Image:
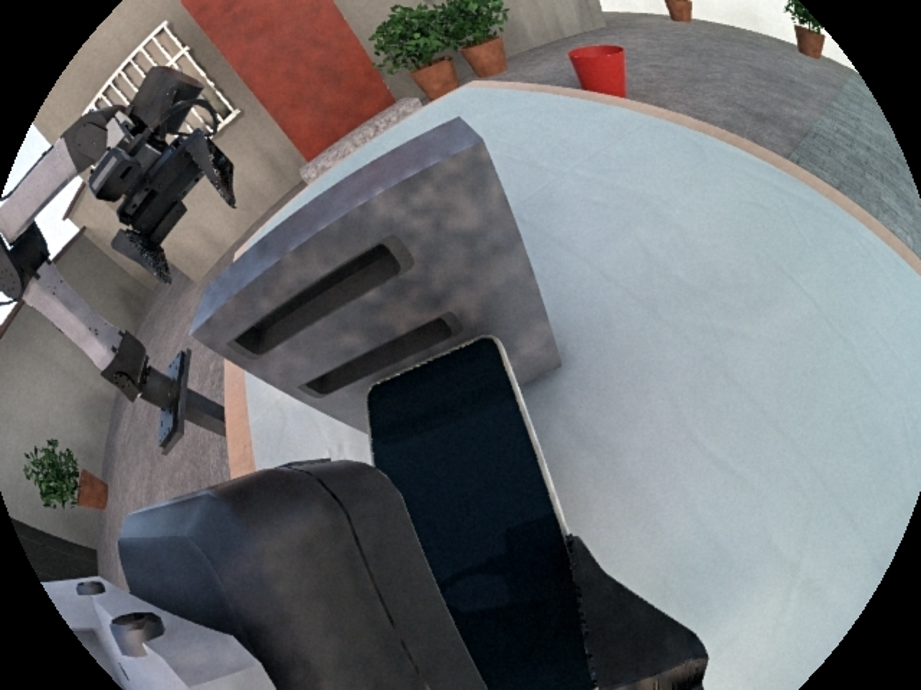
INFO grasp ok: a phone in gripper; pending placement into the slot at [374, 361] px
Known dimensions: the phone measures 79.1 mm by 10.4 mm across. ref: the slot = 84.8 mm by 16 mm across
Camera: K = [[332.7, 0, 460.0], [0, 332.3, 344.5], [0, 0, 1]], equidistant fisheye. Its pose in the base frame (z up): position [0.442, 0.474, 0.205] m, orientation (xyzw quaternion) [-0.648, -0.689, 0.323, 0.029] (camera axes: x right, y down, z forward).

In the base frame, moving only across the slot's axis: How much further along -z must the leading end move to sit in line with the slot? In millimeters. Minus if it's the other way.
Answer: -18.7

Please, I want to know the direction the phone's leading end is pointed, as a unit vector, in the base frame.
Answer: [-0.91, -0.40, 0.00]

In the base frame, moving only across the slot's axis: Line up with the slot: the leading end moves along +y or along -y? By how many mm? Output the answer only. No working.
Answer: -y, 19.8 mm

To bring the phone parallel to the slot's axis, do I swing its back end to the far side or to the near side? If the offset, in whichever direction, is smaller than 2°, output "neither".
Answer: neither

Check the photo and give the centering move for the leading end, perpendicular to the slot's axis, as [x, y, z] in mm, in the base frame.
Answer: [8.9, -19.8, 18.7]

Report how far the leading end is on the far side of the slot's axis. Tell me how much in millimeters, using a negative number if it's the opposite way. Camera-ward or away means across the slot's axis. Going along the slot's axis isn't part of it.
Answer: 7.4

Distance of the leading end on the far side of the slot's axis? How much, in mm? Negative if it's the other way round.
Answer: 7.4

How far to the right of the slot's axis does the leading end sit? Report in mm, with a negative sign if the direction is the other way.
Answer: 27.7

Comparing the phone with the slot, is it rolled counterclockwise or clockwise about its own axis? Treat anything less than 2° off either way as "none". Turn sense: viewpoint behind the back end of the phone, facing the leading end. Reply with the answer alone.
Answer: none

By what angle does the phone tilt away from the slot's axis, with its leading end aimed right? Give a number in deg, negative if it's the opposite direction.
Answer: 0.4

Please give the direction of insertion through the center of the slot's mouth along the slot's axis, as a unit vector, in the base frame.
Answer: [-0.91, -0.41, 0.00]
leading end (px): [428, 363]
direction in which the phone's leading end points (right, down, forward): [-0.22, -0.78, 0.59]
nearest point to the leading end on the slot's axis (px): [374, 363]
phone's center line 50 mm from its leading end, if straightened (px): [449, 452]
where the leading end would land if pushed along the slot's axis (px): [428, 361]
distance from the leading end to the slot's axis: 28.7 mm
